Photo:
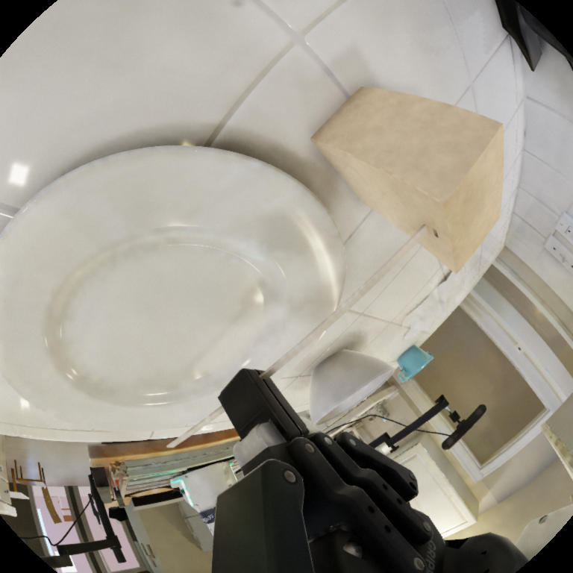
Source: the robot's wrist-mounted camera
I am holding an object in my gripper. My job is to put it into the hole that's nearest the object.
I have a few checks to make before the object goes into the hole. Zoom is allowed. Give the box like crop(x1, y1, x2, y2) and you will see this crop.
crop(370, 190, 470, 290)
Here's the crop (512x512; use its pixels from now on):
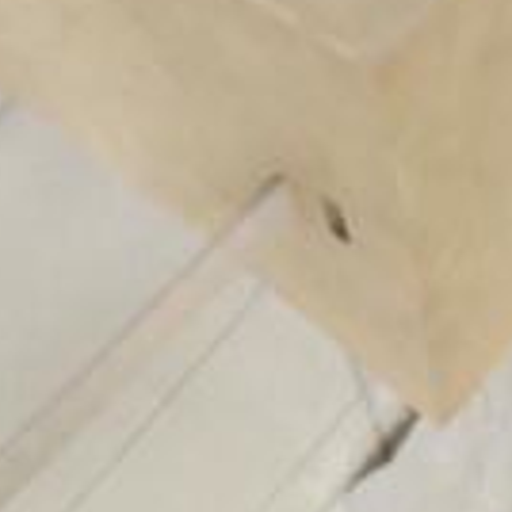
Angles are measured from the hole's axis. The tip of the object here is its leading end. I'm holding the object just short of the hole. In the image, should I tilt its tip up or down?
Up
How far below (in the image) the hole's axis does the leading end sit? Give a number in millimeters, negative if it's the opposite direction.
-4.0
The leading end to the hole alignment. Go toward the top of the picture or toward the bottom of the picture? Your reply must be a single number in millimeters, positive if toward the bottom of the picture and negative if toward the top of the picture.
4.0
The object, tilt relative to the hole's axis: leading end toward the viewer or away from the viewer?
Away
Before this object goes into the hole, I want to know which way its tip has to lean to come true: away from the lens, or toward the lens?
Toward the lens
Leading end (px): [285, 194]
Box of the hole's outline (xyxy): [317, 190, 351, 246]
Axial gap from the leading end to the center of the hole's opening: 0.8 mm
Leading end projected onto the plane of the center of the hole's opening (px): [291, 186]
